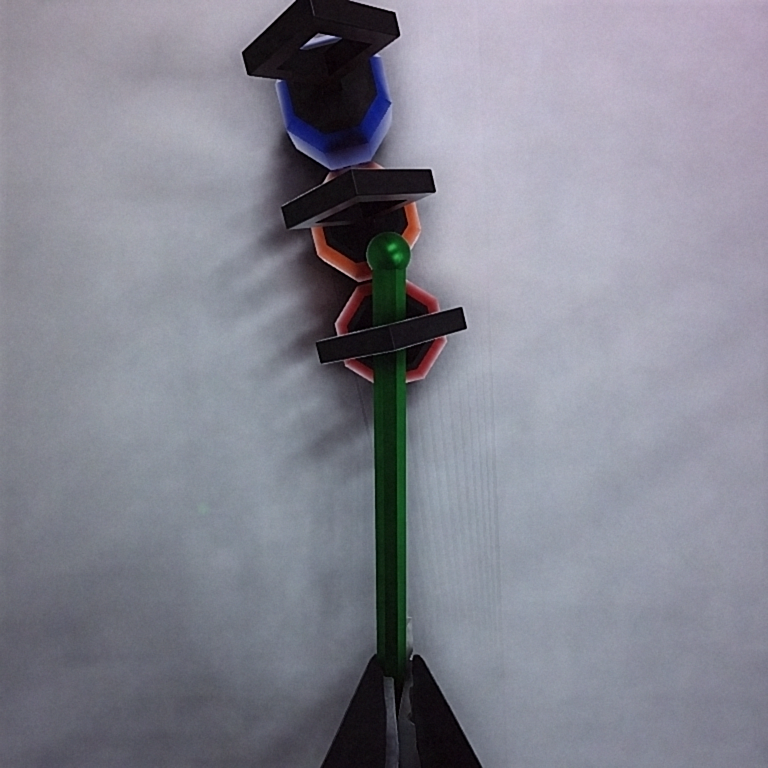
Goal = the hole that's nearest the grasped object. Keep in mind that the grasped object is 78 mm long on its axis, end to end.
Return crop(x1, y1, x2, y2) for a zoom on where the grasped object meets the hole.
crop(170, 130, 570, 530)
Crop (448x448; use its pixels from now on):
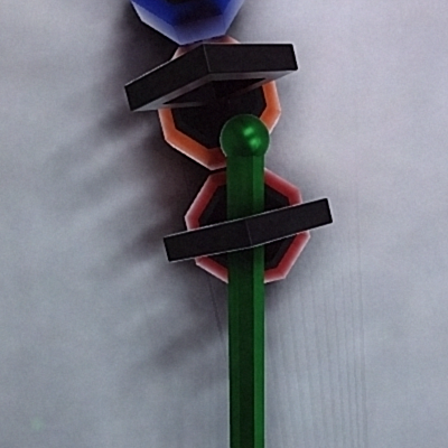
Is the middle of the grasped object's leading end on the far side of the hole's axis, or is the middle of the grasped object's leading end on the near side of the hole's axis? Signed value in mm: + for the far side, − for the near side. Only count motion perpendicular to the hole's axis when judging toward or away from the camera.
-2.7
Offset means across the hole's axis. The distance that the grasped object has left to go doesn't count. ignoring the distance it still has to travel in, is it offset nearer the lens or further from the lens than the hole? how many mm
nearer the lens, 2.7 mm
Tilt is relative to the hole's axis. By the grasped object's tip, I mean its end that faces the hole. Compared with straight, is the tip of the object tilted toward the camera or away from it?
The tip is tilted 5° toward the camera.
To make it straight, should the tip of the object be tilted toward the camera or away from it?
The tip should be tilted 5° away from the camera.
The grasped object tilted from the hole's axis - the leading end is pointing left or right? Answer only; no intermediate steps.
right
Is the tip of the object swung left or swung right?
It's swung right.
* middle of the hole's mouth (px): [214, 90]
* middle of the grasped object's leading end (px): [244, 113]
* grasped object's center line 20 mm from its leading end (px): [246, 297]
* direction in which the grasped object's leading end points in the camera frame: [-0.01, -0.98, -0.19]
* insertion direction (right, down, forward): [-0.24, -0.97, -0.10]
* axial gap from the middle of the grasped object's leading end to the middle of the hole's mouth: 3.6 mm
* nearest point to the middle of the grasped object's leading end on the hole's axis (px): [221, 123]
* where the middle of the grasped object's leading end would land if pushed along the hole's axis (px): [236, 80]
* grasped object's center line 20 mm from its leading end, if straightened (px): [287, 295]
